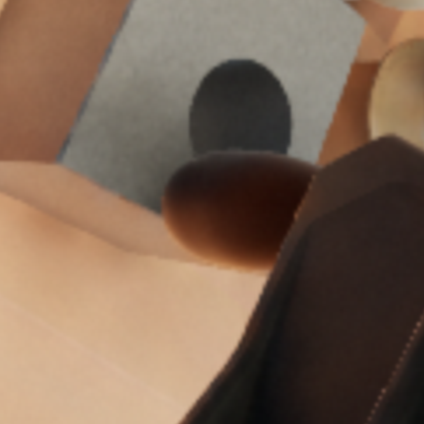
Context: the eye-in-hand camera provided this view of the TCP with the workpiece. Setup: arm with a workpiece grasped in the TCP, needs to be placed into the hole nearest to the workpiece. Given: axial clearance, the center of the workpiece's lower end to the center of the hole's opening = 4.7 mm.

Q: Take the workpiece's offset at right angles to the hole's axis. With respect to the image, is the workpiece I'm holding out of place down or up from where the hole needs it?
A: down
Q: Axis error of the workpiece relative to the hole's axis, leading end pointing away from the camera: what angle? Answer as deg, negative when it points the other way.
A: 13
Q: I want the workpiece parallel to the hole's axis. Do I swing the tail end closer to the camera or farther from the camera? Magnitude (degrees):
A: Farther, 13 degrees
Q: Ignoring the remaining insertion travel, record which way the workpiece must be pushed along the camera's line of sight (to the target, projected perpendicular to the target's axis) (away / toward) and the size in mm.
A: Away, 11.0 mm
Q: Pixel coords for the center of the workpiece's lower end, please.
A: [207, 205]
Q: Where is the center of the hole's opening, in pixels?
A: [243, 124]
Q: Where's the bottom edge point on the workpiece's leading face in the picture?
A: [205, 255]
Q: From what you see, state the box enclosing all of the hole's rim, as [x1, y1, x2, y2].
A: [189, 58, 292, 190]
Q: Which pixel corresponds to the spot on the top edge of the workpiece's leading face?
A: [209, 155]
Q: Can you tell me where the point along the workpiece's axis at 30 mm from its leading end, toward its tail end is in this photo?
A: [291, 214]
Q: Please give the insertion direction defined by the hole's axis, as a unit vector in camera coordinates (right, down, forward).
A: [-0.71, -0.01, 0.70]
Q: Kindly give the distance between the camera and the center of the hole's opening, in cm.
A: 16.7 cm
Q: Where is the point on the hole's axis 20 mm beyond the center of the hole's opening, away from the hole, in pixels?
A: [318, 124]
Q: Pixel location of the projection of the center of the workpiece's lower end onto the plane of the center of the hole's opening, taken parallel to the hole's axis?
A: [190, 203]
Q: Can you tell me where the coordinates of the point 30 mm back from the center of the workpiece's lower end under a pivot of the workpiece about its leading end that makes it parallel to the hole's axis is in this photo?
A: [329, 217]
